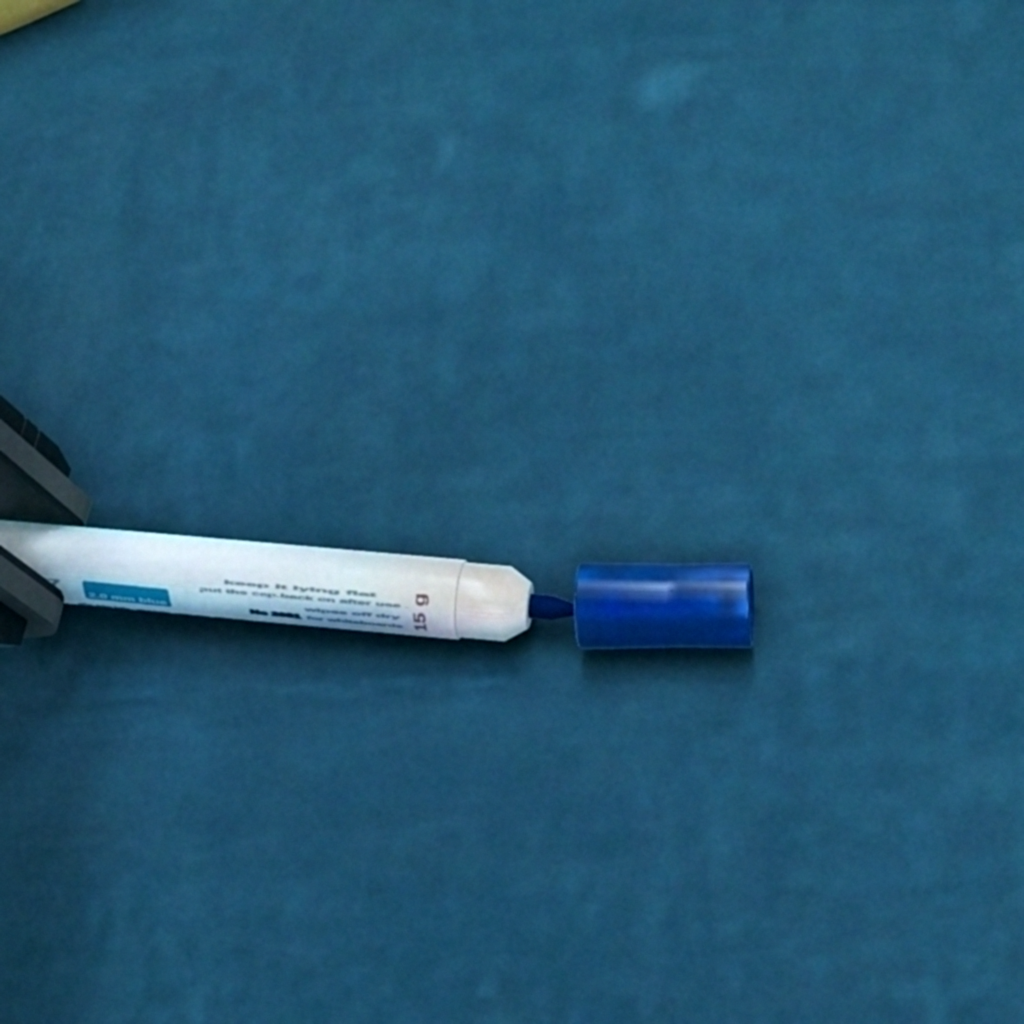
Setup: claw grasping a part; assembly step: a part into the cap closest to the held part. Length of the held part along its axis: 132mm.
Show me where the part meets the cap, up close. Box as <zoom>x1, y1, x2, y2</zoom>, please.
<zoom>440, 530, 640, 730</zoom>
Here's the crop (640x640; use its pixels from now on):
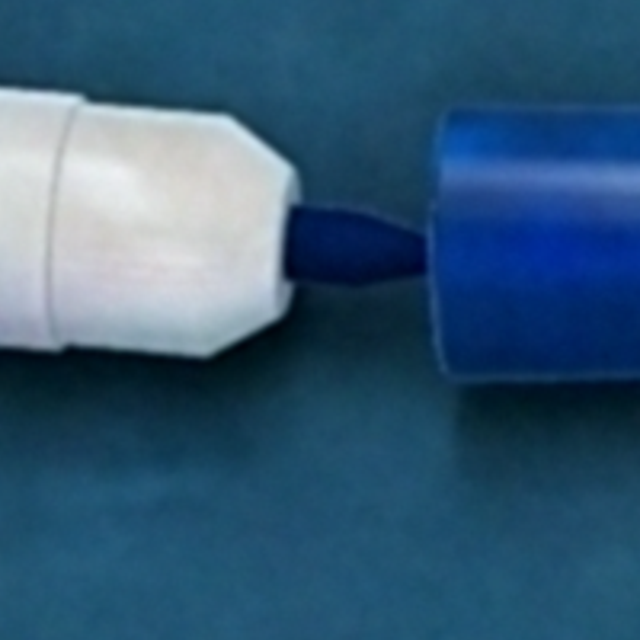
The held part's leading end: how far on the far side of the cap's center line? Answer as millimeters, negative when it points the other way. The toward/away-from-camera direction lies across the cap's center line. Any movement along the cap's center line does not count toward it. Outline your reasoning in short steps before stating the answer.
Leading end at [432, 255], cap at [449, 243]
Gap along the axis ≈ 0.9 mm
Pushed straight in, it lands at [448, 255]
Its miss has a component of 0.8 px nearer to the camera
Scale that way ≈ 2.63 px/mm
Offset = 0.8 / 2.63 = 0.3 mm
Final answer: -0.3
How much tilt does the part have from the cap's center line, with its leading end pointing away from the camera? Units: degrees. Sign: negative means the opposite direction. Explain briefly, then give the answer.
Leading end at [432, 255]
20 mm back along its center line: [74, 223]
If it were straight, that would be at [74, 257]
The difference has a component of 1.9 px nearer to the camera
At about 3.6 px/mm, that's 1.9 / 3.6 = 0.5 mm
Its rear end leans asin(0.5 / 20) = 1° that way, so its leading end points further from the camera
Final answer: 1
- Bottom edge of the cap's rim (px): [449, 369]
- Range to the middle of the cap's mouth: 36.8 cm
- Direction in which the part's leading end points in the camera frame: [0.98, 0.08, -0.15]
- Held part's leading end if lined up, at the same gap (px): [433, 243]
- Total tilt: 6°
